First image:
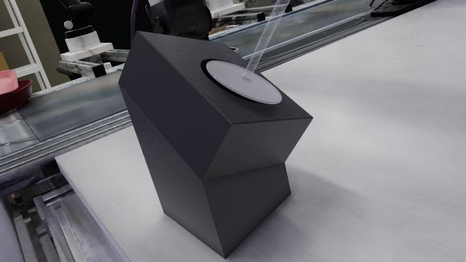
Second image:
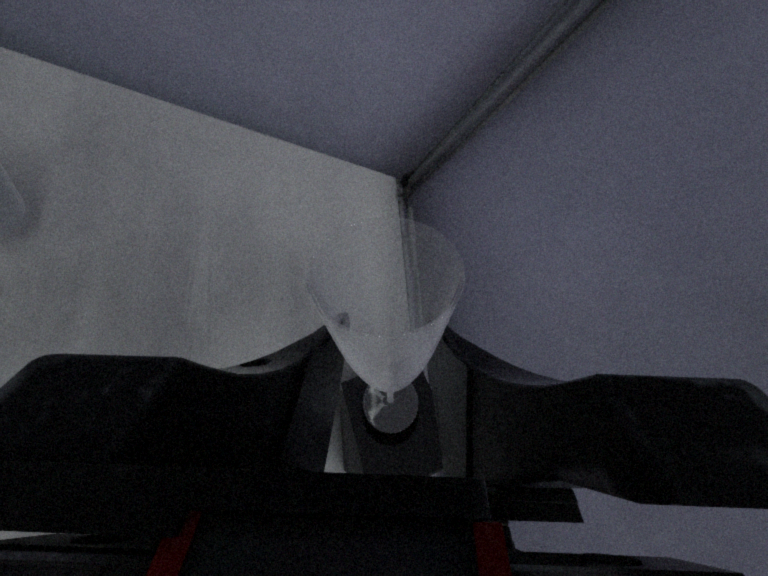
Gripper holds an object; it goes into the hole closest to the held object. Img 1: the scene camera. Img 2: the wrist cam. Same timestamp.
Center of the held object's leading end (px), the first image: (244, 82)
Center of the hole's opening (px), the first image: (238, 80)
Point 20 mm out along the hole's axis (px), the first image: (250, 55)
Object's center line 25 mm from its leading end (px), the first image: (260, 49)
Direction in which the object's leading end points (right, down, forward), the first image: [-0.41, 0.82, 0.40]
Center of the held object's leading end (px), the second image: (390, 401)
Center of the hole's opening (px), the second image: (390, 411)
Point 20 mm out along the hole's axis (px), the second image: (389, 406)
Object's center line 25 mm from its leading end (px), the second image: (390, 395)
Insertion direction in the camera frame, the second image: [0.03, 0.65, 0.76]
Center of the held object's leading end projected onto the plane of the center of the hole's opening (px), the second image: (390, 402)
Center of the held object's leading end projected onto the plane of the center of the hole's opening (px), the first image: (241, 86)

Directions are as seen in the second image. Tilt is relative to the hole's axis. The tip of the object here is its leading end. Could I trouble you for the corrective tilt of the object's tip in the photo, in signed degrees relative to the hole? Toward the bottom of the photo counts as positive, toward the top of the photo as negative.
+3.3°

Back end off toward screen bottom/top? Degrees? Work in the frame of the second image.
Toward screen bottom, 3.3°

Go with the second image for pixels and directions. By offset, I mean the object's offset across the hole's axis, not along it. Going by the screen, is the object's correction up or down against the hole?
The correction is down on the screen.
